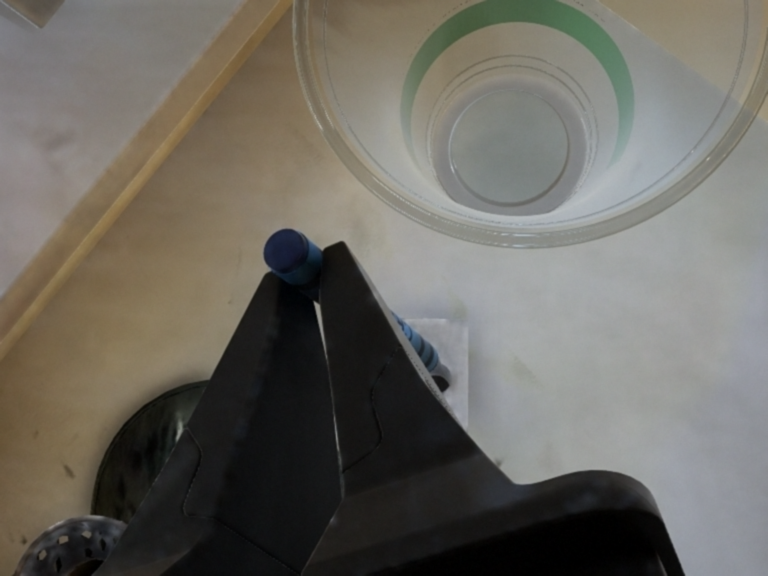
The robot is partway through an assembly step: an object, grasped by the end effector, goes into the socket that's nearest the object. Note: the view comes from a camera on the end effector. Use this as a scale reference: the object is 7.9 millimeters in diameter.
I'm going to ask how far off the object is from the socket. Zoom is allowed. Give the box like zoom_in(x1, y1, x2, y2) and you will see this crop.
zoom_in(360, 320, 460, 420)
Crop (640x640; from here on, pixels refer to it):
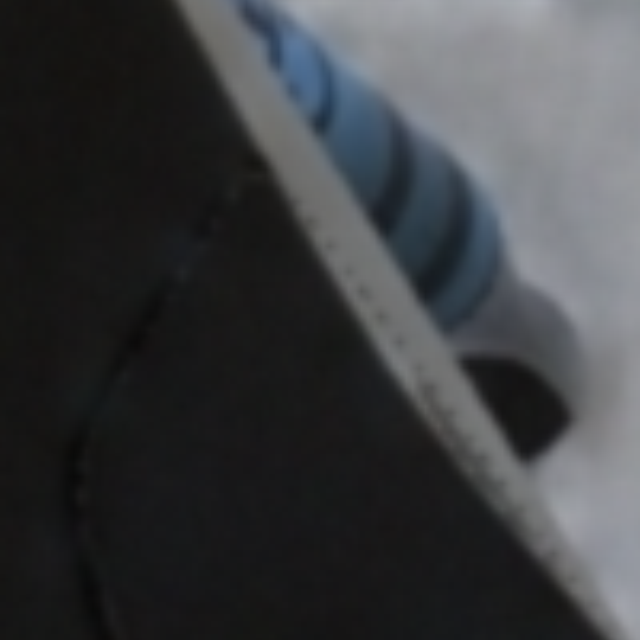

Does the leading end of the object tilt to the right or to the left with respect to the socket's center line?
Right

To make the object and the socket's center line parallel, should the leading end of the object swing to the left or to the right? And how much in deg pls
Left, 18°

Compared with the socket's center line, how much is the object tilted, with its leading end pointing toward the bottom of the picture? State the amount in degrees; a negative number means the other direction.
-2

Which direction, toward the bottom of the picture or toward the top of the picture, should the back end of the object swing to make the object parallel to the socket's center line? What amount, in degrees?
Up, 2°

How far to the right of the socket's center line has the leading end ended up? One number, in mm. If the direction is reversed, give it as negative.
0

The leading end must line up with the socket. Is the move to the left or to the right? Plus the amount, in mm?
0 mm
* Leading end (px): (493, 314)
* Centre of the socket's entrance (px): (483, 370)
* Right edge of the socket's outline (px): (585, 369)
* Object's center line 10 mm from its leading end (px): (419, 257)
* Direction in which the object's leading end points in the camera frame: [0.36, 0.32, 0.88]
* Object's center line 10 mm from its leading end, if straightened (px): (495, 245)
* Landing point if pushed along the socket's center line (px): (490, 375)
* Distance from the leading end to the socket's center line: 0 mm
